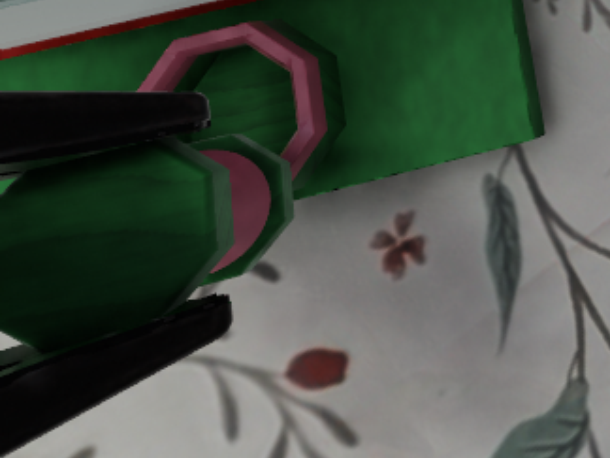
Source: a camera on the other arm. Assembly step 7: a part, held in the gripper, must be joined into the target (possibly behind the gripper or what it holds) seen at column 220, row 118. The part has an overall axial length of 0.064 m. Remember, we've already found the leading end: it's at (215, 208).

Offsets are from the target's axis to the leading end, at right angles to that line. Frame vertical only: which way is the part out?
Toward the bottom

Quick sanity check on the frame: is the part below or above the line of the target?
Below

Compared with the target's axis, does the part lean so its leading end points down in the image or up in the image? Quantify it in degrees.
2 degrees down

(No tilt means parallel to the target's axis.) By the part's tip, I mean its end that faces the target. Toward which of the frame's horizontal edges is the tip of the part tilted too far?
Toward the bottom edge

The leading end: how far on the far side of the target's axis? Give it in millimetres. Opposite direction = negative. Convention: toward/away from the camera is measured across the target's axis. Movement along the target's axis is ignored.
-4.9

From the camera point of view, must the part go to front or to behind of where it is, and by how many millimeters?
To behind, 4.9 mm

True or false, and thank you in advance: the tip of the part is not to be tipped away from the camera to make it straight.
True

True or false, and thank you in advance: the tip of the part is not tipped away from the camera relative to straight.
False

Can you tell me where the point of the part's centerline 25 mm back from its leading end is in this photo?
(178, 218)

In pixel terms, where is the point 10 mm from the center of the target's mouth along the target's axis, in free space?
(178, 127)

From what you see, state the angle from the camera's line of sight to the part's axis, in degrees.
10

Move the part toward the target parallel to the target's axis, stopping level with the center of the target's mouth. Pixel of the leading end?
(260, 193)

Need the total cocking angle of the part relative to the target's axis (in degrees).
25
